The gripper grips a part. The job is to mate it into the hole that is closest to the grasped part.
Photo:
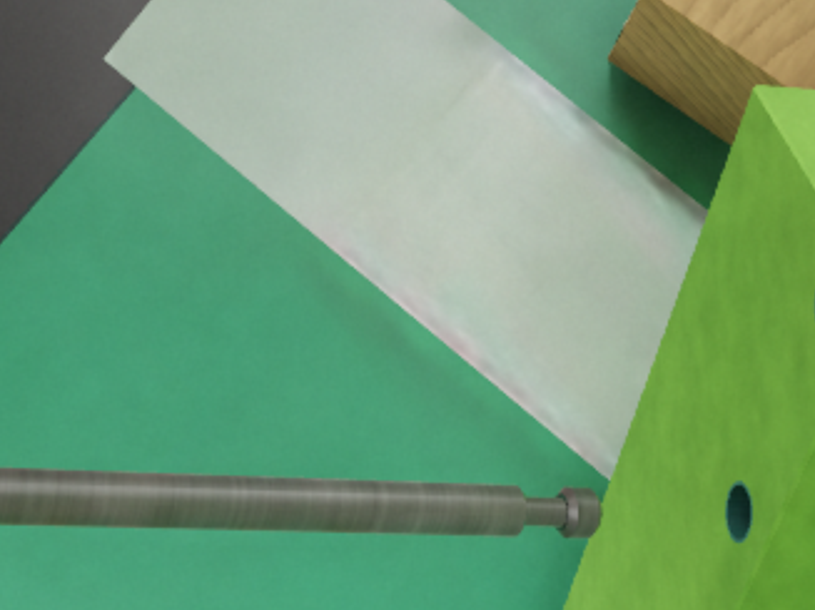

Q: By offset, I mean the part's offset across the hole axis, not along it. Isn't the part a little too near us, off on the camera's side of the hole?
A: Yes
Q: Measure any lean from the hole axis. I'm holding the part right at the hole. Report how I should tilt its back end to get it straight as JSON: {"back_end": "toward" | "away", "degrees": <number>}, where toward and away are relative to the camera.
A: {"back_end": "away", "degrees": 8}
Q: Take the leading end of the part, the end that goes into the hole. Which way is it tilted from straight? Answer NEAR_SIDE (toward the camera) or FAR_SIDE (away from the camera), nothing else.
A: FAR_SIDE
